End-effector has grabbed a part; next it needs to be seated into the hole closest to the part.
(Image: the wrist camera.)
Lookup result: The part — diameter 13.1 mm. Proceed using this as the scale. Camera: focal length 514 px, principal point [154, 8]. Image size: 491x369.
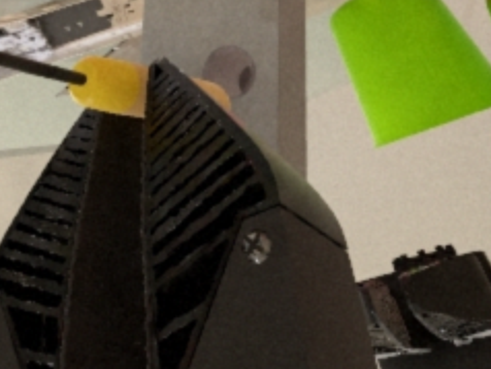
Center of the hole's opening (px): [228, 72]
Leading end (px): [215, 105]
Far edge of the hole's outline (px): [206, 67]
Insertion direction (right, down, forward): [0.44, 0.22, 0.87]
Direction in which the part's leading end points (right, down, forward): [0.55, 0.24, 0.80]
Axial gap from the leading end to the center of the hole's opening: 17.2 mm
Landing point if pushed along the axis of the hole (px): [232, 108]
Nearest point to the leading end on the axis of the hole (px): [211, 66]
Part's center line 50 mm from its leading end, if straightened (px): [140, 94]
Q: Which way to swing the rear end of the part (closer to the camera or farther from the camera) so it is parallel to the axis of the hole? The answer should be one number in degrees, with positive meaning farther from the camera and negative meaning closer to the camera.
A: -8
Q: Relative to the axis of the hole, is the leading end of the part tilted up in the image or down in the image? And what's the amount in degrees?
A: 0°
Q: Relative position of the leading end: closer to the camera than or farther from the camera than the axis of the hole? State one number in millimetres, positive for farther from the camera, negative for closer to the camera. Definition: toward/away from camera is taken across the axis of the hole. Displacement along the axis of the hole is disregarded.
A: -4.2
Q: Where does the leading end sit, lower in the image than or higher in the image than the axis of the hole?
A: Lower
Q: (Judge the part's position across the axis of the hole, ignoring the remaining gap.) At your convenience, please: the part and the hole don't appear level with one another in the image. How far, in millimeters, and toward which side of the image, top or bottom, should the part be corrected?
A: Toward the top, 11.5 mm
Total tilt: 8°
